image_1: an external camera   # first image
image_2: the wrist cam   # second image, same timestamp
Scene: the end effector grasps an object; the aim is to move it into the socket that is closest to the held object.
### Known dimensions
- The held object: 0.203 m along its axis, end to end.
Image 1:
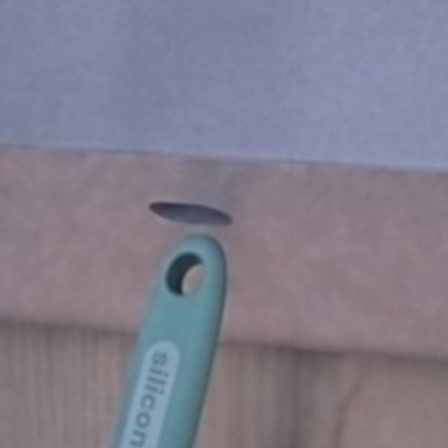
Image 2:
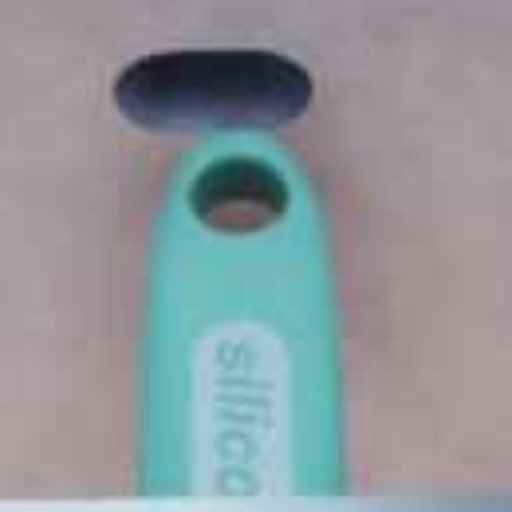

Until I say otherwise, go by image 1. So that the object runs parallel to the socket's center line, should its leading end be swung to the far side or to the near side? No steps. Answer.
Far side

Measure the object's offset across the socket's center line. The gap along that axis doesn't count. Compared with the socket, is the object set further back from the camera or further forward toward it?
Further back

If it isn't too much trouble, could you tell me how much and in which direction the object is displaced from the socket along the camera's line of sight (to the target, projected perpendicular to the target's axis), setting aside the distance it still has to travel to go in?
1.1 mm away from the camera

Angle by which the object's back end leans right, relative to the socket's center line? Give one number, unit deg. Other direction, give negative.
3

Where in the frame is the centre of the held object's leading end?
[204, 234]

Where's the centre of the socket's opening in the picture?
[190, 214]

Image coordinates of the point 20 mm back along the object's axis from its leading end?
[176, 346]

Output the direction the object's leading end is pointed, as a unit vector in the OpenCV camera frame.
[0.23, -0.94, 0.25]

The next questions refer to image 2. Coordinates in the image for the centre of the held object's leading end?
[238, 138]

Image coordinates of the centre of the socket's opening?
[212, 92]

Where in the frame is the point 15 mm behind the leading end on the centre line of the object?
[240, 290]

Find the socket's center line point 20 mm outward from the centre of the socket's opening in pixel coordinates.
[215, 280]

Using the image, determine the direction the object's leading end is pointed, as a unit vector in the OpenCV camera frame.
[-0.01, -0.79, 0.61]

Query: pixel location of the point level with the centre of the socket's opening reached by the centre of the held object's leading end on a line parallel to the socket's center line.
[238, 116]

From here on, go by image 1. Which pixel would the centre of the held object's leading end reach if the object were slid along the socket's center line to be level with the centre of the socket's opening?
[208, 221]

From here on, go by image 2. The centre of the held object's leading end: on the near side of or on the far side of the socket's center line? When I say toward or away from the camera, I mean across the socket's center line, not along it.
Far side

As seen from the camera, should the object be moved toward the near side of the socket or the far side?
near
